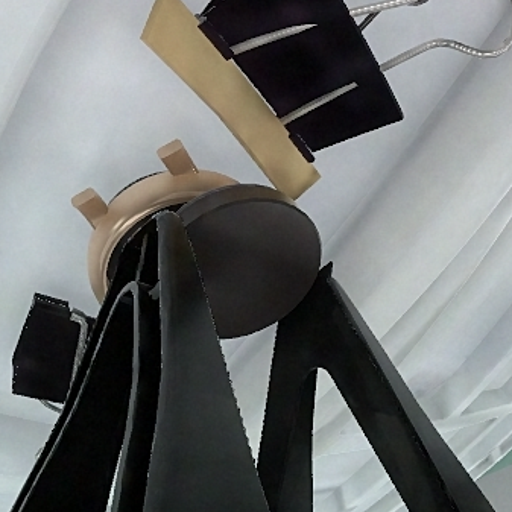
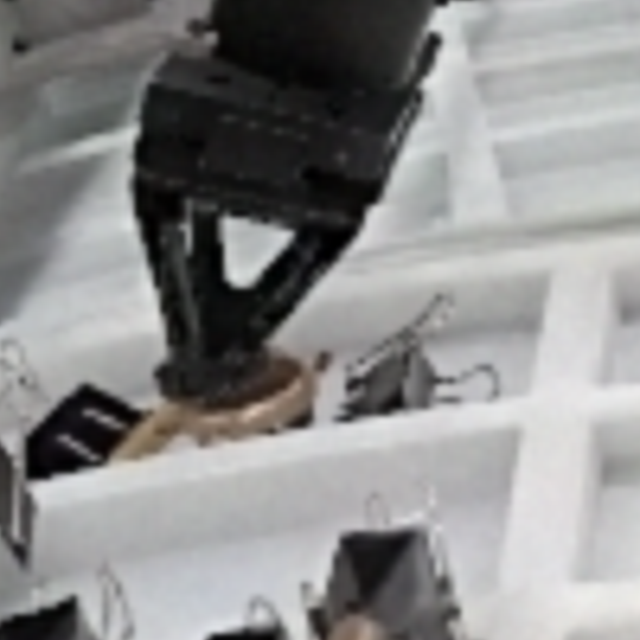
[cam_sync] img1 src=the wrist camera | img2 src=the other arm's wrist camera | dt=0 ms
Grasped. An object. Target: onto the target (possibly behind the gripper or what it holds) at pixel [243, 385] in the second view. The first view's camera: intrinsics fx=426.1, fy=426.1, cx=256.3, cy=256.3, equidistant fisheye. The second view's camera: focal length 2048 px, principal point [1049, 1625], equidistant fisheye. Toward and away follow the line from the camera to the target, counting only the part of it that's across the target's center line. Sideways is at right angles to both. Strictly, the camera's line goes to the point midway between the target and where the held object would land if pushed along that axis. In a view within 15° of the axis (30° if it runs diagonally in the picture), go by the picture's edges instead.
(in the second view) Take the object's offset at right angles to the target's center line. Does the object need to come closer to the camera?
Yes.
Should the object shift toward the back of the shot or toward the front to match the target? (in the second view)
Toward the front
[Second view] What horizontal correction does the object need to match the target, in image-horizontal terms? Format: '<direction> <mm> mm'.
right 6.6 mm
